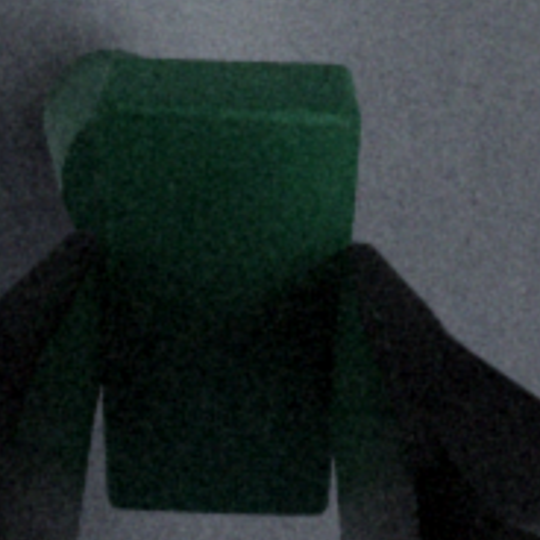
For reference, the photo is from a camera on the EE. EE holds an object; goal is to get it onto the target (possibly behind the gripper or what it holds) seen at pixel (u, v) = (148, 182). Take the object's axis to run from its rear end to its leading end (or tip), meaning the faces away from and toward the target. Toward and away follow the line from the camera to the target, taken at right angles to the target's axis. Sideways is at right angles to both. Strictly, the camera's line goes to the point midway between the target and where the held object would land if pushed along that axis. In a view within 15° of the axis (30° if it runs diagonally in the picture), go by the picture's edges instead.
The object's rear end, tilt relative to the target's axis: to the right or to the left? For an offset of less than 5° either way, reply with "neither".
Left
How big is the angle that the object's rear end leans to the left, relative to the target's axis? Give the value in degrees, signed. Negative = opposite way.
18
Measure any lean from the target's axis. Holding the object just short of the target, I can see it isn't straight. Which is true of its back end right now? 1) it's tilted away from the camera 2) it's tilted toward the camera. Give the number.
1
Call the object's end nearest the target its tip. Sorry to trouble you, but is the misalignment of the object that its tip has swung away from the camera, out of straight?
No
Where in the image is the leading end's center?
(224, 269)
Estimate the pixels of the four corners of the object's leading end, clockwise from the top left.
(107, 52), (352, 59), (322, 445), (118, 439)
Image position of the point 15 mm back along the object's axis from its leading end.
(221, 332)
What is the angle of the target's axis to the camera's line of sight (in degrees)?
17°
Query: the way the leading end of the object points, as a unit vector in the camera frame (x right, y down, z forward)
[0.01, -0.33, 0.94]
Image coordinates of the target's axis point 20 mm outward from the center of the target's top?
(166, 214)
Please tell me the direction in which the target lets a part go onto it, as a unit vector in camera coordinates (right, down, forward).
[-0.23, -0.13, 0.97]
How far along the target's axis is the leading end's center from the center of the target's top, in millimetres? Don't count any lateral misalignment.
52.4 mm
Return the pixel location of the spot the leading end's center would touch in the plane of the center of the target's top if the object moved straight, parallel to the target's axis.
(162, 172)
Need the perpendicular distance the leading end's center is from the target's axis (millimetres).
3.0 mm
